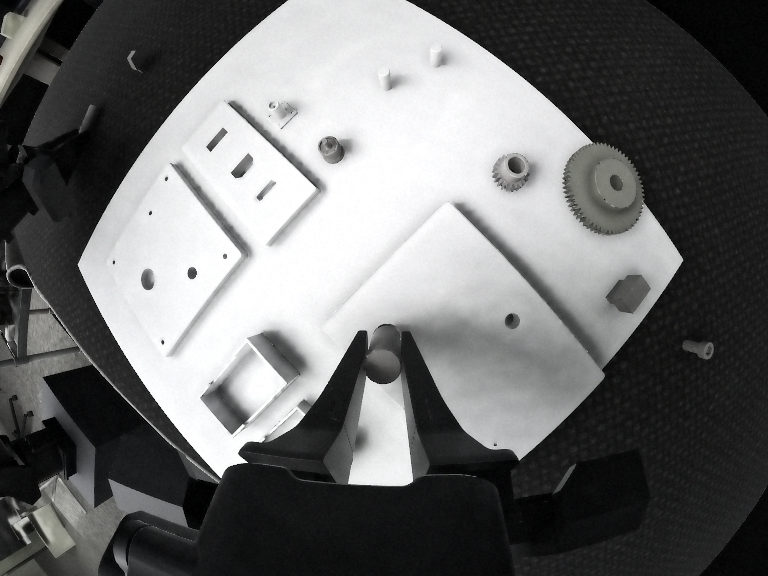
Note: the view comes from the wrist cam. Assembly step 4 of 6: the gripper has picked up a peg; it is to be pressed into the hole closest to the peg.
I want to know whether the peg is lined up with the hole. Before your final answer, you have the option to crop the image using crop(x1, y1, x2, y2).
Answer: crop(340, 320, 440, 420)
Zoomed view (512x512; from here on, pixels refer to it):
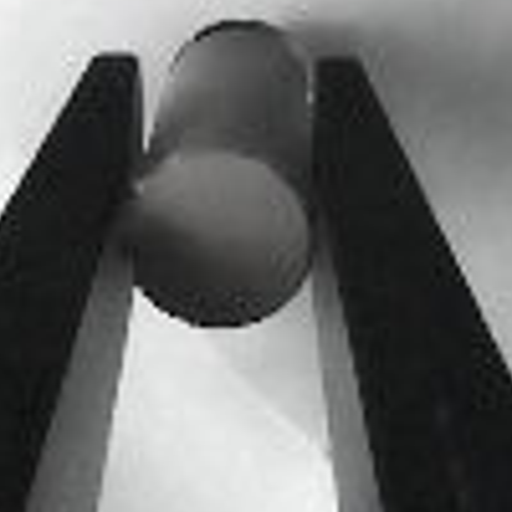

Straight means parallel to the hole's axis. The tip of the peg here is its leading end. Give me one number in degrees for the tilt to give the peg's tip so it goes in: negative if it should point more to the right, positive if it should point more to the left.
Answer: -4°

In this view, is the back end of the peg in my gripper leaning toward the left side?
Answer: No

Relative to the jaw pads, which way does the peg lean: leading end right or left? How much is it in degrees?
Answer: 0 degrees

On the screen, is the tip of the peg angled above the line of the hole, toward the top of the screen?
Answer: Yes

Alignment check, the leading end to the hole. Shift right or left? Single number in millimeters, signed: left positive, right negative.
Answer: -0.1
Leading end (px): [237, 99]
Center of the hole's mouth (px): [242, 92]
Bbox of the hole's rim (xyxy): [169, 19, 317, 165]
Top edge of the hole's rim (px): [242, 18]
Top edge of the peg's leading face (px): [237, 28]
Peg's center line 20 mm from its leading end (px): [231, 147]
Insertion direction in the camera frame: [0.11, -0.02, 0.99]
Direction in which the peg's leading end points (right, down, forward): [0.04, -0.08, 1.00]
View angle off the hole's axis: 11 degrees

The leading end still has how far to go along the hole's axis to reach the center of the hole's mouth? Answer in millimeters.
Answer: Unclear from nearly end-on: about 0 to 9 mm. A side view would settle it.
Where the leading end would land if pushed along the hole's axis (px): [241, 93]
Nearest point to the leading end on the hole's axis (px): [239, 98]
